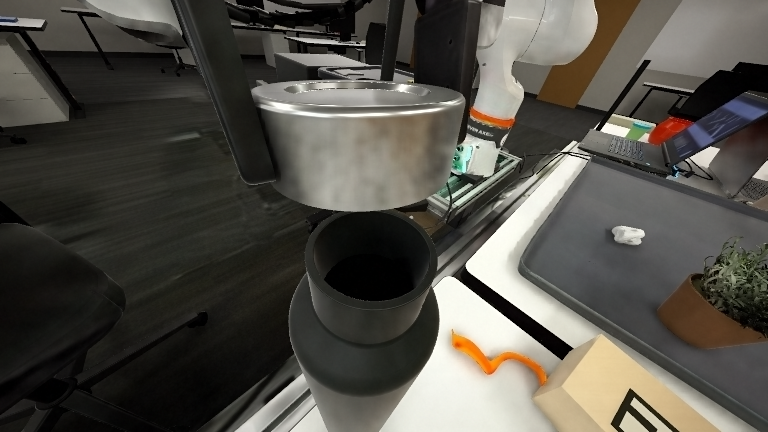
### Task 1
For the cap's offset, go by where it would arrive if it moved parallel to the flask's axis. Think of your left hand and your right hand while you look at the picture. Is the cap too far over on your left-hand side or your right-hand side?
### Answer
It's too far over on the left-hand side.
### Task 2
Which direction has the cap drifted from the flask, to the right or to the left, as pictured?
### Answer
It has drifted to the left.
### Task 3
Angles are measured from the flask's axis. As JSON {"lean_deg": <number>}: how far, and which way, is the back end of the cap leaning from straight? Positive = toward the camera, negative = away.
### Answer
{"lean_deg": -5}
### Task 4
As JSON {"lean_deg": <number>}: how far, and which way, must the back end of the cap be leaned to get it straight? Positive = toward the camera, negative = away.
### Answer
{"lean_deg": 5}
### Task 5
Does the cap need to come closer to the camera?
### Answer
Yes.
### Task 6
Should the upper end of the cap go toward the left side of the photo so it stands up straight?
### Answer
No
